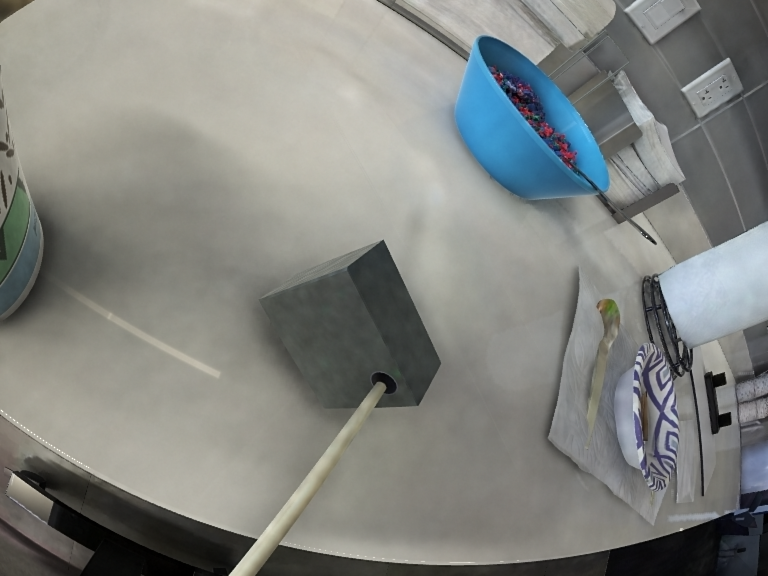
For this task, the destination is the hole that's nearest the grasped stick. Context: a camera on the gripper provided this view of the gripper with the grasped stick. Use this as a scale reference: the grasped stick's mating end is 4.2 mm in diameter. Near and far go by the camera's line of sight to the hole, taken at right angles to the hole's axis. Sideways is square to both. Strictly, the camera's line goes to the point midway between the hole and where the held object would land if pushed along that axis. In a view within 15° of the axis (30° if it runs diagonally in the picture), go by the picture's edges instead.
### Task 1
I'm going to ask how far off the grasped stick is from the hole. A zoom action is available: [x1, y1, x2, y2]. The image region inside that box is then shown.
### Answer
[320, 360, 420, 460]
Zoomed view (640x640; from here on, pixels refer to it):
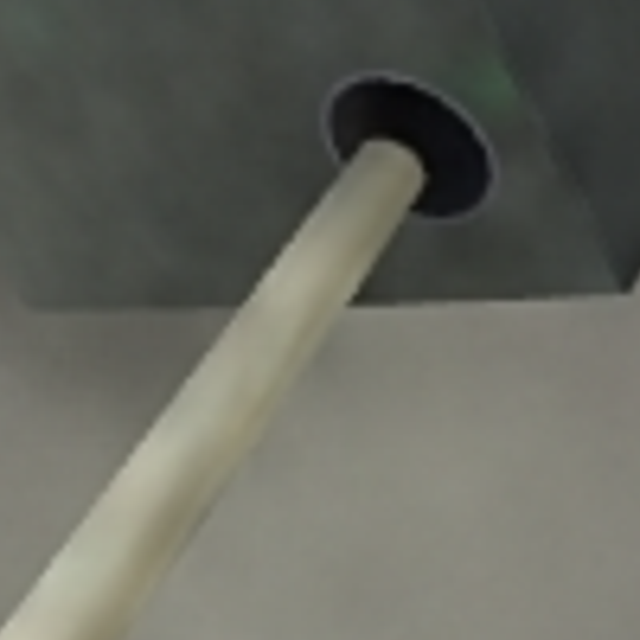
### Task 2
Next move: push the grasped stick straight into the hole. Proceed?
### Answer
No. Tilt the grasped stick's tail end 11 deg nearer to the camera, pivoting on its leading end. Then guide it straight in.
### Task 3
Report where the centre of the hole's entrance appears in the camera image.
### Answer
[408, 149]
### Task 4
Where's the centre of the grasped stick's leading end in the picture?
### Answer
[399, 155]
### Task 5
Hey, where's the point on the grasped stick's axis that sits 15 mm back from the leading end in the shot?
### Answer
[236, 391]
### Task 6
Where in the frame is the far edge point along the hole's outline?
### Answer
[376, 195]
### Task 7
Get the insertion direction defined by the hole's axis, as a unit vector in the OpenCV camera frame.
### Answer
[0.43, -0.44, 0.79]
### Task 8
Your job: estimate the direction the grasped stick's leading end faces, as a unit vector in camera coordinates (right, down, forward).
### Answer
[0.49, -0.57, 0.66]
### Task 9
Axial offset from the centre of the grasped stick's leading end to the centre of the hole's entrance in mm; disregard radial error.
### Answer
0.7 mm
